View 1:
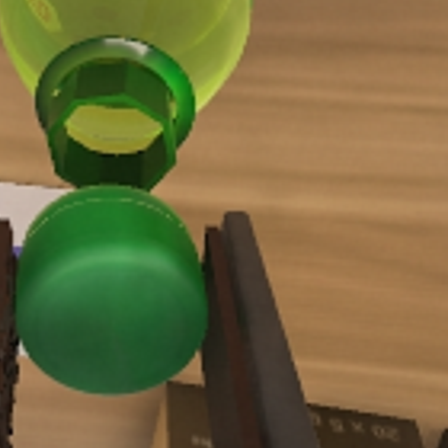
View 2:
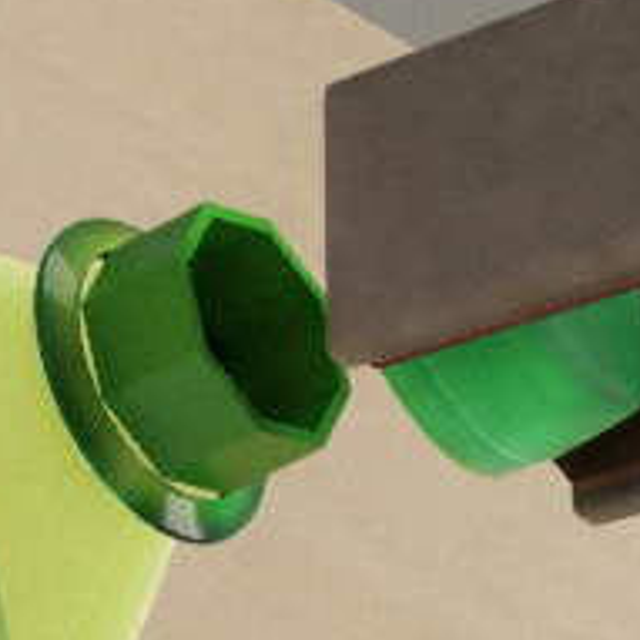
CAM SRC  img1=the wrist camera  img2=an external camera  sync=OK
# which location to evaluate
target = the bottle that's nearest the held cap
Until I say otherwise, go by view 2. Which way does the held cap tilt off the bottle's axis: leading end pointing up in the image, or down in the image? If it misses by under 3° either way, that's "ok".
ok
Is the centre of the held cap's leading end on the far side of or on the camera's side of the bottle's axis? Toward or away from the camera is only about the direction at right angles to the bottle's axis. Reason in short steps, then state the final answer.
View 2: leading end at (432, 330), bottle at (265, 323)
View 1: leading end at (107, 257), bottle at (110, 149)
Let g be the gap along the axis, d the offset away from view 2's camera, and s the offset downward in view 2
s ≈ 7.3 mm
In view 2 it looks 13.0 mm out along the axis: 0.86 g + 0.52 d = 13.0
In view 1 it looks 17.8 mm out along the axis: 0.61 g - 0.5 d + 0.62 s = 17.8
Solving: g = 17.9 mm, d = -4.7 mm
Answer: Camera's side
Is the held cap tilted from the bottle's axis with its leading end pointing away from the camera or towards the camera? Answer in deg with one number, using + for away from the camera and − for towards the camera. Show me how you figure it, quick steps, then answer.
If it were straight, the held cap would be seen about 60° from end-on
It's seen about 67° from end-on
Its tail end leans 67 - 60 = 7° away from the camera, so its leading end points towards the camera
Answer: -7
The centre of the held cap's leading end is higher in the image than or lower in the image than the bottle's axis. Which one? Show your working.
Leading end at (432, 330), bottle at (265, 323)
Gap along the axis ≈ 18.0 mm
Pushed straight on, it lands at (277, 407)
Its miss has a component of 80.7 px down in the image
Scale that way ≈ 11.04 px/mm
Offset = 80.7 / 11.04 = 7.3 mm
Answer: Lower
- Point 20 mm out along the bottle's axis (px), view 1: (104, 226)
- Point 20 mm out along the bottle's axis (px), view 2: (436, 237)
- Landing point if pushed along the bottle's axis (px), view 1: (113, 186)
